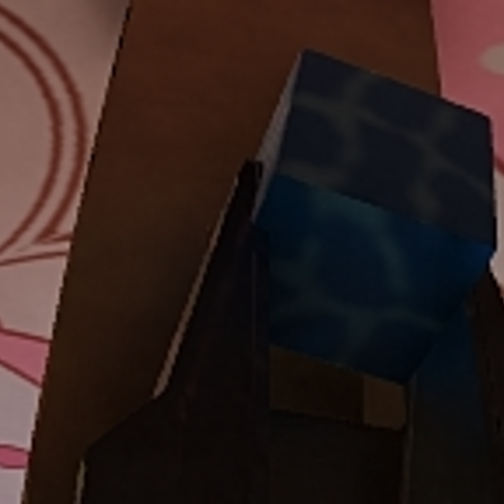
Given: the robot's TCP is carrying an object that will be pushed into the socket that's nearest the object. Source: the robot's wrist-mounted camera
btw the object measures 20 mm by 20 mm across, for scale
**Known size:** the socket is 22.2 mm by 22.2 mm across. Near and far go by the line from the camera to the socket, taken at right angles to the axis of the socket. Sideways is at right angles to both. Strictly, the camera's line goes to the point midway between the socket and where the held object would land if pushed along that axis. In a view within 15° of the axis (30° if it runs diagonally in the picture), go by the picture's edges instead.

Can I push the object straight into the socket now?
Not yet. Swing the object's rear end 5° closer to the camera, pivoting on its leading end. Roll it 7° counterclockwise, as seen from its rear end. Then slide it straight in.
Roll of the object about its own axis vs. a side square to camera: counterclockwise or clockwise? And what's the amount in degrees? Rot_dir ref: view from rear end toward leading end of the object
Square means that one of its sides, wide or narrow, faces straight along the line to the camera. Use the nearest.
counterclockwise, 13°
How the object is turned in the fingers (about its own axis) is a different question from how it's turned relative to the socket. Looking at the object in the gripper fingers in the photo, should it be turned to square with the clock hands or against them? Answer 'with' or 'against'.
against
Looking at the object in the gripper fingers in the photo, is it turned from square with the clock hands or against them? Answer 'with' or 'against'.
with
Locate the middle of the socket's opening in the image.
[303, 322]
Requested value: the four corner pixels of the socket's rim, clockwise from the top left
[208, 221], [397, 262], [405, 430], [191, 393]
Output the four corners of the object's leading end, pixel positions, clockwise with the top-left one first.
[241, 192], [414, 251], [407, 391], [207, 328]
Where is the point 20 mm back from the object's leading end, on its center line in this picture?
[396, 138]
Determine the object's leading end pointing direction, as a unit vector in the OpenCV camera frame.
[-0.36, 0.65, 0.67]
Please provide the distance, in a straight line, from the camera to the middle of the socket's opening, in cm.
10.6 cm
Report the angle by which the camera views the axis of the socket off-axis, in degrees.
39°
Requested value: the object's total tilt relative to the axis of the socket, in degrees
5°
